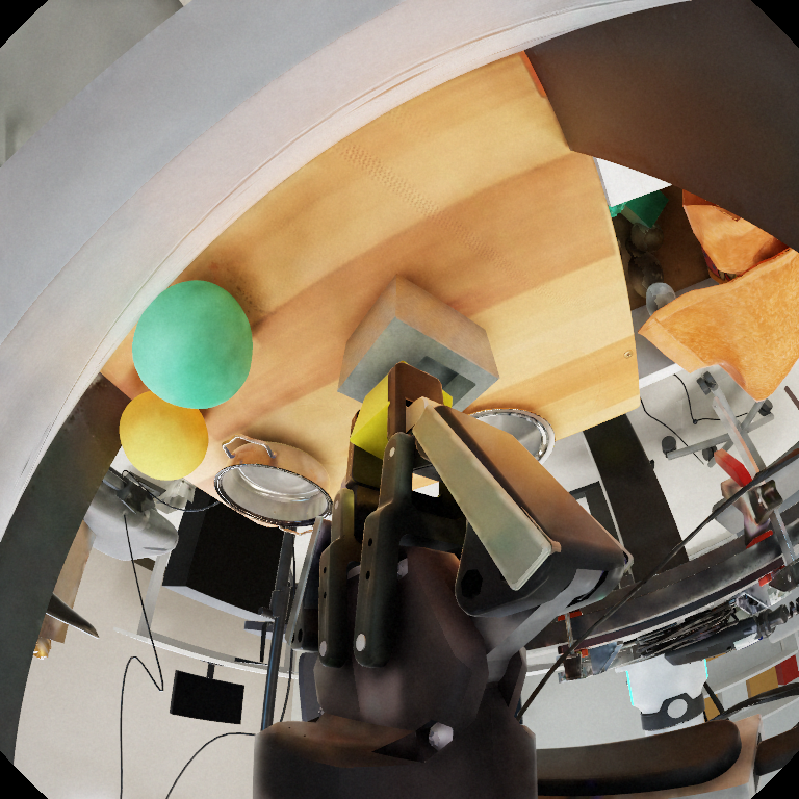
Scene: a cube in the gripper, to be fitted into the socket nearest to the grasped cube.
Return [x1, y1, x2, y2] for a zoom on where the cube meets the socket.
[270, 240, 500, 470]
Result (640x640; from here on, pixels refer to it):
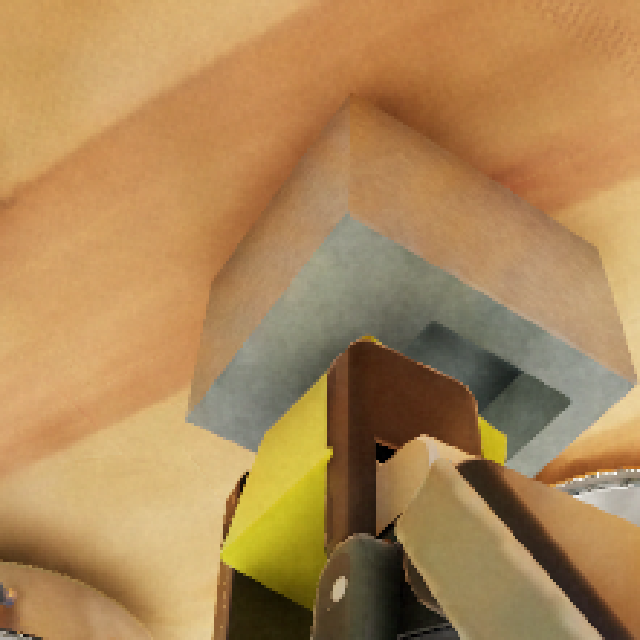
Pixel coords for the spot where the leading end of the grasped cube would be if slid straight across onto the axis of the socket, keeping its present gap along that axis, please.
(453, 451)
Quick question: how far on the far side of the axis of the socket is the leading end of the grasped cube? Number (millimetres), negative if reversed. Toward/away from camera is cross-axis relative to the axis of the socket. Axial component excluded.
-5
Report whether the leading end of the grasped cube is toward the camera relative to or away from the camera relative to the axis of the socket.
toward
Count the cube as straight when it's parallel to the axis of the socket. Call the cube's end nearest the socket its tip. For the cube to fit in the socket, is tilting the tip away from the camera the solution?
No
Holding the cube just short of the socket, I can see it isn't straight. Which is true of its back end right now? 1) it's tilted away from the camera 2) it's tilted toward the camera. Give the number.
2
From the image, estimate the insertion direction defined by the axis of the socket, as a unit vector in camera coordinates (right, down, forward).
[0.00, -0.71, 0.71]
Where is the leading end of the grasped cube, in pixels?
(382, 435)
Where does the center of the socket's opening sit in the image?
(450, 417)
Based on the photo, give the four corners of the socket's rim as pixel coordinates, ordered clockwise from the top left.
(432, 319), (574, 400), (464, 500), (326, 434)
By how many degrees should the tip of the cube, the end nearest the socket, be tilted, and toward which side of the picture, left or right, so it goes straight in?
9° to the left
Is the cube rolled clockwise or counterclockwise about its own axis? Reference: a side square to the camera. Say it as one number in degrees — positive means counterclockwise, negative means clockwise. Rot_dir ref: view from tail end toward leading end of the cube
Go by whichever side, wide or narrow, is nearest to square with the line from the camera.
-29
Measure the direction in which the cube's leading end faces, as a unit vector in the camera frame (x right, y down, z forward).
[0.16, -0.63, 0.76]
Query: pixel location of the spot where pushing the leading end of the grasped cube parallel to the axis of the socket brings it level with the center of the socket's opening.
(382, 401)
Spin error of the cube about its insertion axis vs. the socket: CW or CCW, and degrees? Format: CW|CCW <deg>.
CW 3
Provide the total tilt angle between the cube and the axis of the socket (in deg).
10°
